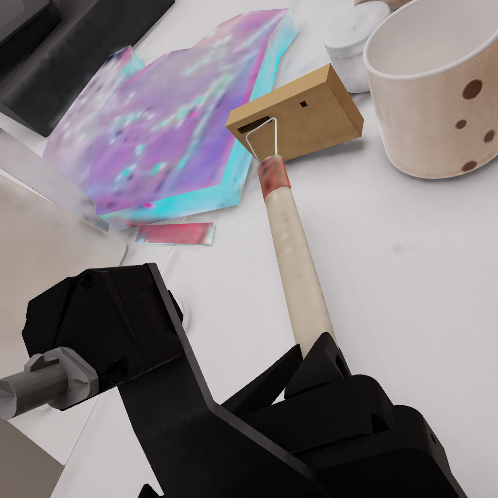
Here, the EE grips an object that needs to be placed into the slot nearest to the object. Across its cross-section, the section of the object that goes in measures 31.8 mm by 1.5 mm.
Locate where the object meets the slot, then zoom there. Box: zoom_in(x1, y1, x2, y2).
zoom_in(150, 70, 320, 240)
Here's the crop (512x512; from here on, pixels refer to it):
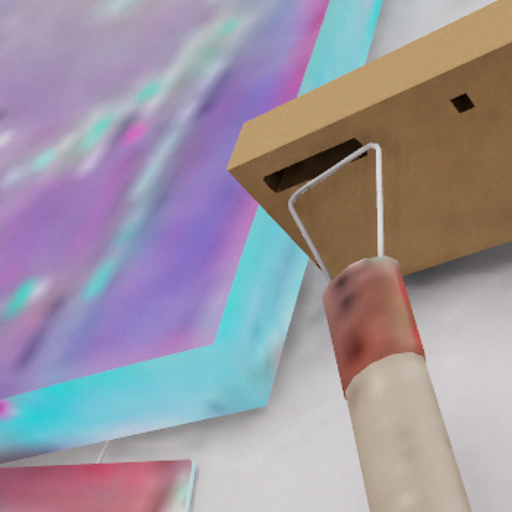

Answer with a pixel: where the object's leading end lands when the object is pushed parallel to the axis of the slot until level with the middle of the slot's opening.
(336, 153)

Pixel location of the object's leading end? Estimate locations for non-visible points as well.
(331, 168)

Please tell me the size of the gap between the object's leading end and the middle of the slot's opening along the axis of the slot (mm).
6

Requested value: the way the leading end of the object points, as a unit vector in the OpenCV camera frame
[-0.13, -0.77, 0.62]

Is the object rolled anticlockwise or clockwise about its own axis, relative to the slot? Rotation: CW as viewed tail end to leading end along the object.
clockwise

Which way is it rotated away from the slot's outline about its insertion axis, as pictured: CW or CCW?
CW

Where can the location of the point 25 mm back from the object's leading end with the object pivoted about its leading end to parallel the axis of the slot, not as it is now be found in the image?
(310, 233)

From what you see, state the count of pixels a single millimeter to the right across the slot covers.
3.4

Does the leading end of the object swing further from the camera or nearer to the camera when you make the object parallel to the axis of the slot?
nearer

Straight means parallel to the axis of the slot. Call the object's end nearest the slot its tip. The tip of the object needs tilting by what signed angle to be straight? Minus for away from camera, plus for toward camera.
+17°

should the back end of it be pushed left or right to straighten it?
left

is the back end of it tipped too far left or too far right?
right

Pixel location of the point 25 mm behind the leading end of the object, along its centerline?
(344, 220)

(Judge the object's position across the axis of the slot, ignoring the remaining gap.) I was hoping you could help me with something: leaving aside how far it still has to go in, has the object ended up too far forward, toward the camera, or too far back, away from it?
forward

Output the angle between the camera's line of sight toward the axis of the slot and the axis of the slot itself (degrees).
47

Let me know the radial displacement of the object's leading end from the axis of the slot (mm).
10
